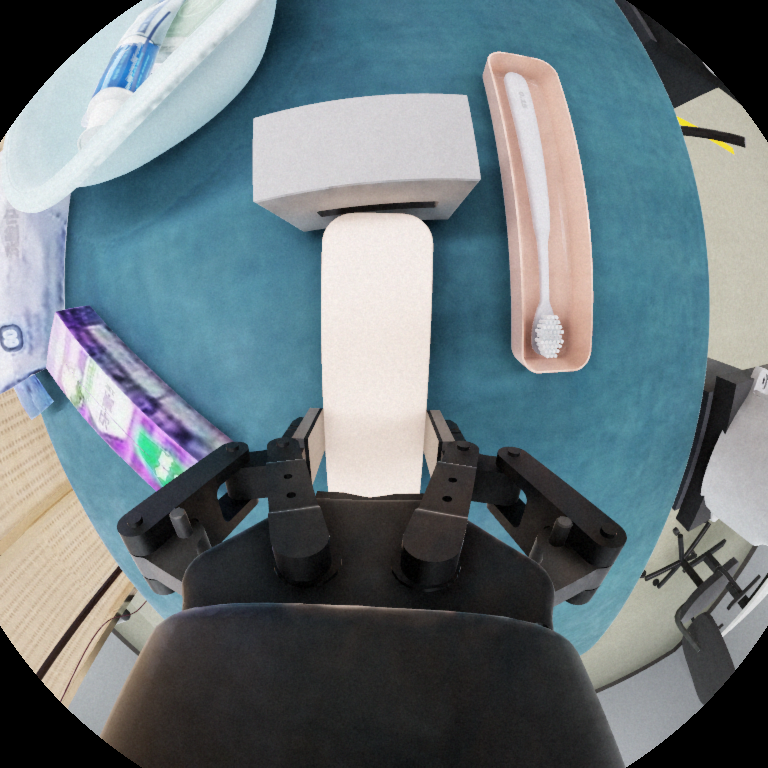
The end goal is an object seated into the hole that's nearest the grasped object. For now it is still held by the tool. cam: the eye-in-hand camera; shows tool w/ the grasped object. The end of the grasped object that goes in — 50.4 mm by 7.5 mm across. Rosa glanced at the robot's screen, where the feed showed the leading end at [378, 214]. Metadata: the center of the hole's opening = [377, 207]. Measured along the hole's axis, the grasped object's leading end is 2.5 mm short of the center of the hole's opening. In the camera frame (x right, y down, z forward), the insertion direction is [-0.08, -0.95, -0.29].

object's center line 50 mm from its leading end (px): [376, 319]
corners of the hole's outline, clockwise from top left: [316, 211], [439, 201], [436, 207], [321, 217]
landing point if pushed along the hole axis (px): [377, 209]
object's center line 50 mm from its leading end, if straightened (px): [386, 319]

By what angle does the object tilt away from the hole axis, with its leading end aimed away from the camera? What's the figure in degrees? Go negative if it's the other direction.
2

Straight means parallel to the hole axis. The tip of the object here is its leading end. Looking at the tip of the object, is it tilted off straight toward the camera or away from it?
Away

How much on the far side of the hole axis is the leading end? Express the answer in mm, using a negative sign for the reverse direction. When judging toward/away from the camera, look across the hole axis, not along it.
3

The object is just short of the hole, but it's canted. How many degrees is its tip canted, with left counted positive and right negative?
-5°

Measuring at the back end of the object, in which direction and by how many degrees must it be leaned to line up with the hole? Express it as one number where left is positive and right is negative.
-5°
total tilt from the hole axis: 6 degrees
